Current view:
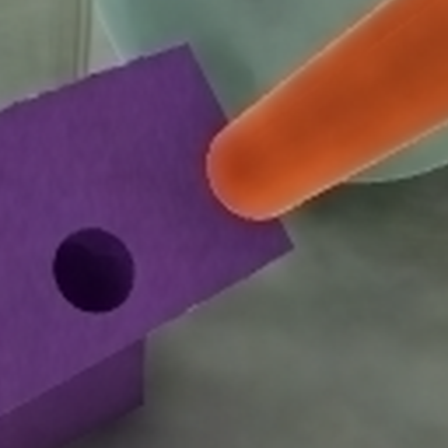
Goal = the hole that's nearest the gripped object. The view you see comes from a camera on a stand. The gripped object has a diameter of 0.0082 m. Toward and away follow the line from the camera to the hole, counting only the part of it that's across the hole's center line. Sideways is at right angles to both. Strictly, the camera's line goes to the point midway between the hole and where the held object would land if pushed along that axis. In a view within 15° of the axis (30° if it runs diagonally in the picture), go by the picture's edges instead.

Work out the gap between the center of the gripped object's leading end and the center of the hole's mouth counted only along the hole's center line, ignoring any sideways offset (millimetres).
24.5 mm

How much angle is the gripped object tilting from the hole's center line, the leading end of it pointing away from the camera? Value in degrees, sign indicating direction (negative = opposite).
0

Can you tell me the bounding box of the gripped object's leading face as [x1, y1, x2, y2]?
[205, 124, 294, 220]

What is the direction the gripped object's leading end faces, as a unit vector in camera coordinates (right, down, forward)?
[-0.50, 0.36, 0.79]

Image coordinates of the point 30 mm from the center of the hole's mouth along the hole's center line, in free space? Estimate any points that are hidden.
(229,195)

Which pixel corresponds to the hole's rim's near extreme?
(59,290)

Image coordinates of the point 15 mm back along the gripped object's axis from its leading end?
(357,101)

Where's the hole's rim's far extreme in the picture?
(129,250)

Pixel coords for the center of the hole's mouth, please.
(94,270)

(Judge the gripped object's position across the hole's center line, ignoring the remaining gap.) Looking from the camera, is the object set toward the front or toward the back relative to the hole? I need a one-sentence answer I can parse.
It is set toward the back.

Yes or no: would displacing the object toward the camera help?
Yes

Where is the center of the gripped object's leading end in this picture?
(251,172)

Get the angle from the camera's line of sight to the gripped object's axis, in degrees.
34 deg

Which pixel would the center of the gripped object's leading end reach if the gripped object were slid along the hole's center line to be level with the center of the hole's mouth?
(139,237)
